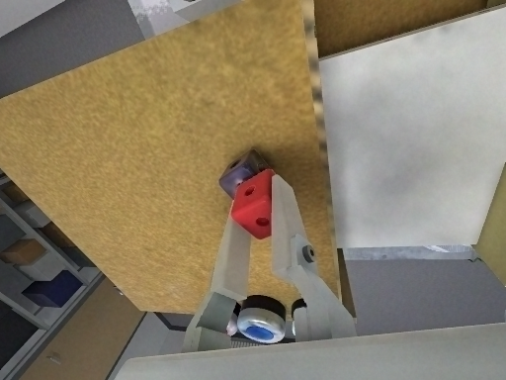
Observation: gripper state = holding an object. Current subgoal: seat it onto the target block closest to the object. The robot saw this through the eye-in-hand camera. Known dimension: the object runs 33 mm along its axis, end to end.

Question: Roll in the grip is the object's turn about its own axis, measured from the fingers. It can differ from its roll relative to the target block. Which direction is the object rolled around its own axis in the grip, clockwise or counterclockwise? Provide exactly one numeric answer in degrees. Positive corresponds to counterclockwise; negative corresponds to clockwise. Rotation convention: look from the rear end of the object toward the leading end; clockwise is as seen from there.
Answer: -2
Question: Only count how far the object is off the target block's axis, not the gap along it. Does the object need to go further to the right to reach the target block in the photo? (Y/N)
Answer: N
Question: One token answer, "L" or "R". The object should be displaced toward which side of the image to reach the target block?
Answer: L
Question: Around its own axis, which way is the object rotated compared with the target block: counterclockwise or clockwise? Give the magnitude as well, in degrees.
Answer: 1 degree clockwise
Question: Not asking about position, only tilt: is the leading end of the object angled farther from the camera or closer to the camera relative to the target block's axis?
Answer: closer
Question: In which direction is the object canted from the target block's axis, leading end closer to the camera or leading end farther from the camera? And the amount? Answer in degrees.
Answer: 5 degrees closer
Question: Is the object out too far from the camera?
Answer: No
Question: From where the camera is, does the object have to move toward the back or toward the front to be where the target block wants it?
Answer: back
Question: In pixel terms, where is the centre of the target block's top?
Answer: (243, 189)
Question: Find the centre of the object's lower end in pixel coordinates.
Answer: (265, 189)
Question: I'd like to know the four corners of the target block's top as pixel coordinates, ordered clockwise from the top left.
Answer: (216, 183), (245, 164), (270, 194), (241, 210)
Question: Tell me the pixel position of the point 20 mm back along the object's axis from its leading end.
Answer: (263, 208)
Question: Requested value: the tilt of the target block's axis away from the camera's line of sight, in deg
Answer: 37
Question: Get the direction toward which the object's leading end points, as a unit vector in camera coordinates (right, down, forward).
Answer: [0.11, -0.66, 0.75]
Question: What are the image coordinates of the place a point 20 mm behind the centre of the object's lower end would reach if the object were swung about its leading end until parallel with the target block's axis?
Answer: (261, 205)
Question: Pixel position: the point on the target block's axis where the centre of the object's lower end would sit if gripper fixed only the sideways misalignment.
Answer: (241, 192)
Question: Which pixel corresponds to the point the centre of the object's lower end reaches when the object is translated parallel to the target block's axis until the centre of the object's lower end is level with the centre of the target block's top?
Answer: (266, 186)
